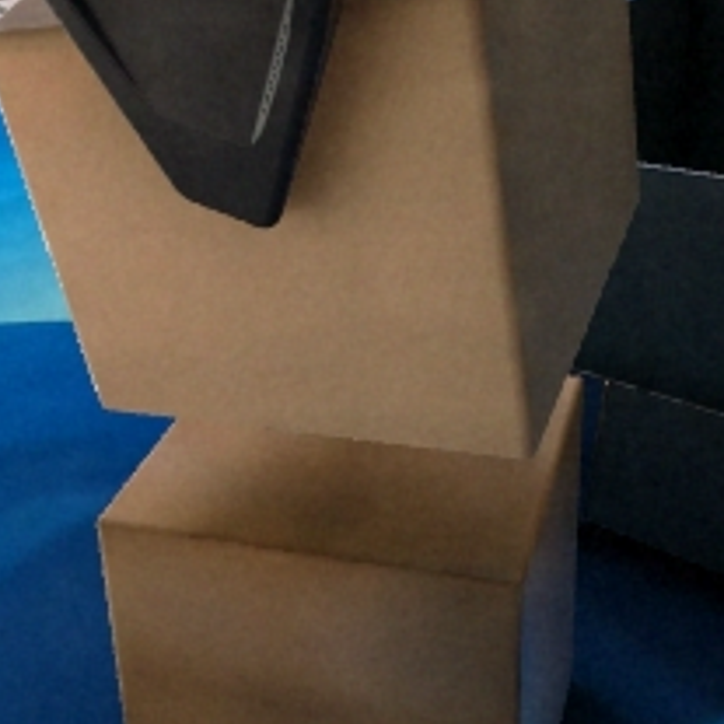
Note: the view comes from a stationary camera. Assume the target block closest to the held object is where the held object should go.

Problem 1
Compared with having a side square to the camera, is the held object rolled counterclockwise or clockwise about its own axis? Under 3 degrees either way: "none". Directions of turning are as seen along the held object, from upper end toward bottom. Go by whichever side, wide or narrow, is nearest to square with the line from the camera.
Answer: Clockwise

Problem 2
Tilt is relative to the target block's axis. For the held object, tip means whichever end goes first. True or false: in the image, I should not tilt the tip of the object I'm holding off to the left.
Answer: False

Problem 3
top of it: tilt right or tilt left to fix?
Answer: right

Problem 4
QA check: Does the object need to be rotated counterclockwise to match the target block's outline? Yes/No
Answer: Yes

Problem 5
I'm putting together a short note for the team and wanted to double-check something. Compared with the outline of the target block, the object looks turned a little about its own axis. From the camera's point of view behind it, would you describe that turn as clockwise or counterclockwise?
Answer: Clockwise

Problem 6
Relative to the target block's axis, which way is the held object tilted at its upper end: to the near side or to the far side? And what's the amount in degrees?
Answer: 10 degrees to the near side

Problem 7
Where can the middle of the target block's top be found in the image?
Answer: (348, 444)

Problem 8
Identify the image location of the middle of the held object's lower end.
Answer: (370, 305)

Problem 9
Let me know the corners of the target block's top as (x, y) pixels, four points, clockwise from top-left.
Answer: (229, 346), (586, 374), (523, 589), (91, 520)

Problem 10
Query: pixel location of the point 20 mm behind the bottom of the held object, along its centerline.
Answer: (346, 187)

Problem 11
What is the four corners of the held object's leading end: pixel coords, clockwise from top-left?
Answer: (258, 198), (641, 199), (534, 464), (100, 411)

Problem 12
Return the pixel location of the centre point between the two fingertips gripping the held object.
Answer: (311, 92)

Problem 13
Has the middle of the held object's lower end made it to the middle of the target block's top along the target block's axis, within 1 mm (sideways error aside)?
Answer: No

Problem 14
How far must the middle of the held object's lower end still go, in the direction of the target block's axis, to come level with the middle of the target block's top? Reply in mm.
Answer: 22.9 mm

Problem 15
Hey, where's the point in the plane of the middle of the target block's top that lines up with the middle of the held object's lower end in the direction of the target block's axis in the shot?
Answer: (374, 442)
